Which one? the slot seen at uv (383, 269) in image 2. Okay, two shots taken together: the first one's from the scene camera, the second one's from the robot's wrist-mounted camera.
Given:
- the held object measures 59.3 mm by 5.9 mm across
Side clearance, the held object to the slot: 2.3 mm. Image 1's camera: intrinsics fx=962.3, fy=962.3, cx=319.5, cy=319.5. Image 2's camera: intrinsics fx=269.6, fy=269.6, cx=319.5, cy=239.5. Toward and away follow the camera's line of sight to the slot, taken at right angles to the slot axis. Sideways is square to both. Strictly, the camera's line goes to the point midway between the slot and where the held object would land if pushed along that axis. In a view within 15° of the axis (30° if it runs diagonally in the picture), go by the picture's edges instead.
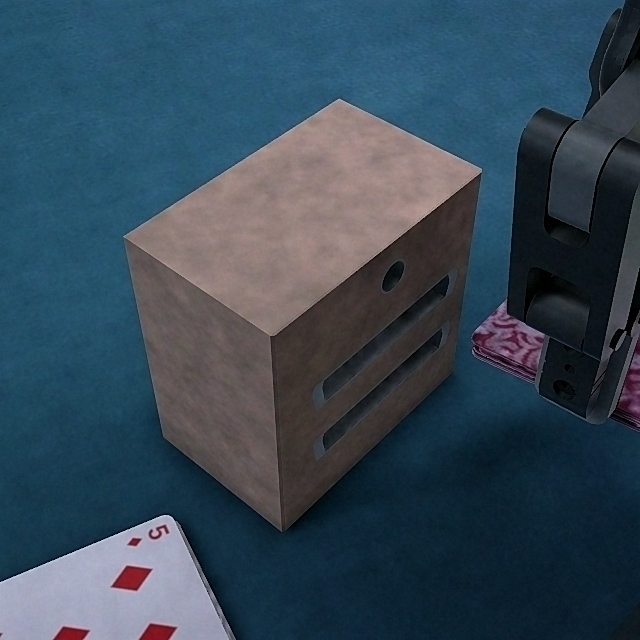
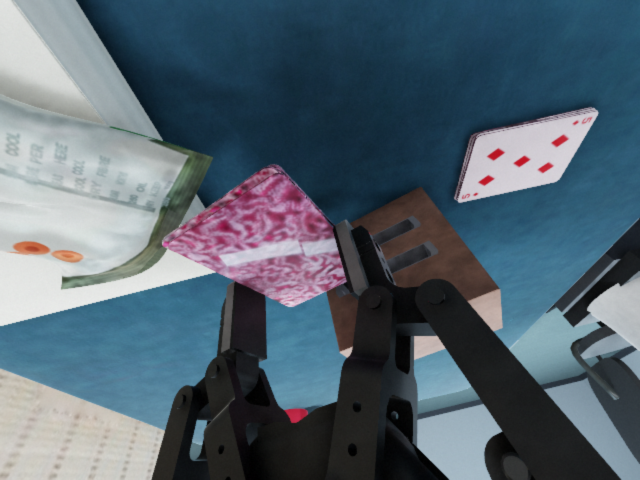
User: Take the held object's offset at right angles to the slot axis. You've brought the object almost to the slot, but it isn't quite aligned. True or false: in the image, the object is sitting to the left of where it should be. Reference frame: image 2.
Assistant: True
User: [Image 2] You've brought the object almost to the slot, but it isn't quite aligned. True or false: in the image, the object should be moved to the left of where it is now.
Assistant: False
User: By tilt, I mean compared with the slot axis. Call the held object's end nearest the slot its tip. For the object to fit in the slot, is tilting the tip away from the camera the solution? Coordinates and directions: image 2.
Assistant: No
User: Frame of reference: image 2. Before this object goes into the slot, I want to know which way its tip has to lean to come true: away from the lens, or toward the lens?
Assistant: Toward the lens
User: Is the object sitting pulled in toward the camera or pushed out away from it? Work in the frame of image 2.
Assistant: Pulled in toward the camera, 1.3 mm.
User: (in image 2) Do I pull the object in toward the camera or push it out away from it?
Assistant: Push it out away from the camera, 1.3 mm.
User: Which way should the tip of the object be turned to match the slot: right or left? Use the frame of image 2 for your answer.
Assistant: Left
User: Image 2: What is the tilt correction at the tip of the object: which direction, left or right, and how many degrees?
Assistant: Left, 5.0°
